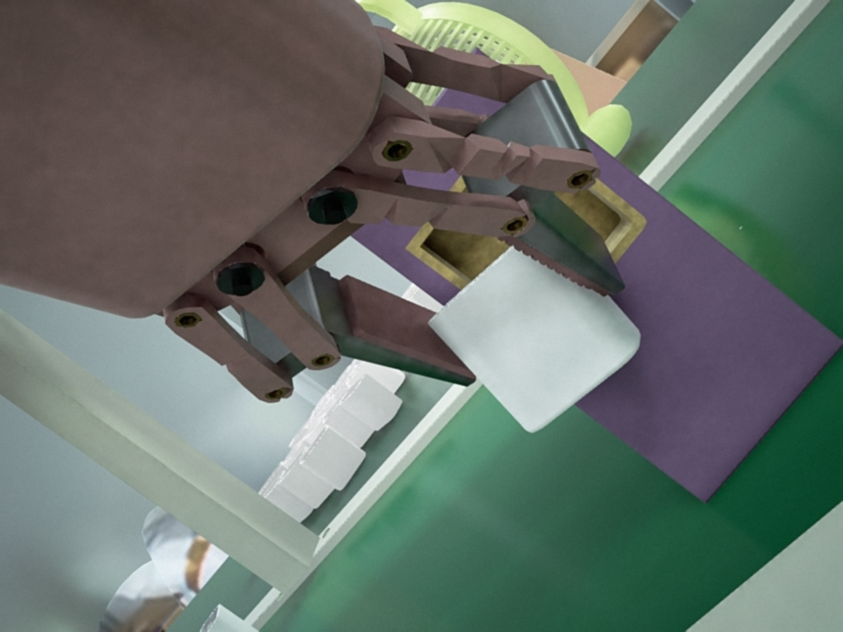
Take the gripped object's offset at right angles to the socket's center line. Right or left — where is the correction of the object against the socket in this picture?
Left
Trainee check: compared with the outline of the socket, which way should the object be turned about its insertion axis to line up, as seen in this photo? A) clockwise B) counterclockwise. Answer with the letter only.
B
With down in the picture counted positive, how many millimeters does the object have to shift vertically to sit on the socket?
-24.7 mm
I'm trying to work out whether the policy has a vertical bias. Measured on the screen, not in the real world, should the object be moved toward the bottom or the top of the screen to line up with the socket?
Top
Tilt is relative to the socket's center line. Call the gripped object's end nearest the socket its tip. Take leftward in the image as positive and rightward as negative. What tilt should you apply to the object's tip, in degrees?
15°
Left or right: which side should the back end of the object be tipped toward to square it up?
Right
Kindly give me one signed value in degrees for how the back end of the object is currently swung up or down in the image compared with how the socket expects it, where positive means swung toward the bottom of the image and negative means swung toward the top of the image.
+4°
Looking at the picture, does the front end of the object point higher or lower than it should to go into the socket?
higher
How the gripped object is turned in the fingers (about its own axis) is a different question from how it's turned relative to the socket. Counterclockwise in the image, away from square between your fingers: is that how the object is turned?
Yes
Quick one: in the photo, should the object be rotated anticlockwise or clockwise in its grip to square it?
It should be rotated clockwise in its grip.
